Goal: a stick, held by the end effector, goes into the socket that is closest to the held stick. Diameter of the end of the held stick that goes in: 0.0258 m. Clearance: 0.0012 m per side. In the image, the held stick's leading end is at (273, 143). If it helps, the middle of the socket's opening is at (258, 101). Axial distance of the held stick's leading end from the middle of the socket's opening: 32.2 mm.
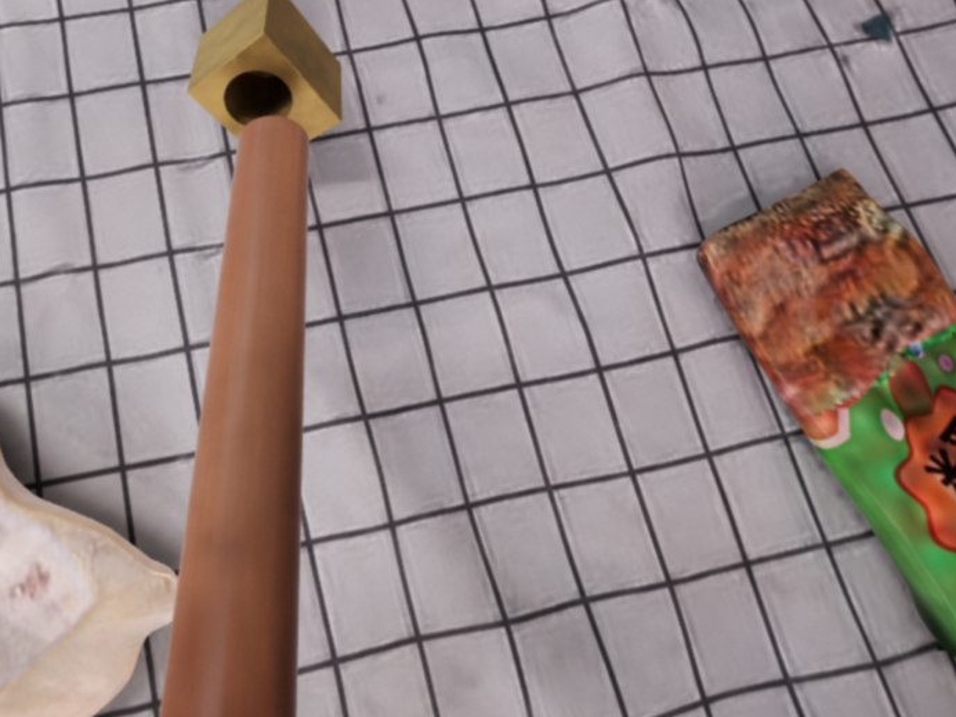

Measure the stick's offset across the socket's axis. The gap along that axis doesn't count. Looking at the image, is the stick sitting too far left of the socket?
No
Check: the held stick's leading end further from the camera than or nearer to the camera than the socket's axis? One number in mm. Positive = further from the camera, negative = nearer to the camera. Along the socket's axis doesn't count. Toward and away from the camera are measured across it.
-7.4
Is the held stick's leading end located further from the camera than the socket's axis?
No
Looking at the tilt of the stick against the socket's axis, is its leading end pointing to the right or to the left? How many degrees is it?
0 degrees
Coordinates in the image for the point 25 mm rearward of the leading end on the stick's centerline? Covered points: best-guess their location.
(269, 195)
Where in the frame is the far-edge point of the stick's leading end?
(270, 169)
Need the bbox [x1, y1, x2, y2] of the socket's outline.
[223, 70, 292, 128]
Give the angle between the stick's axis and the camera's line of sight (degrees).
42
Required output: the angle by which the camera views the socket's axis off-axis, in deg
38
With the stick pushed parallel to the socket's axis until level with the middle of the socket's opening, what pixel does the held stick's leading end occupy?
(278, 87)
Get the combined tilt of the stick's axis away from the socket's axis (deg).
0
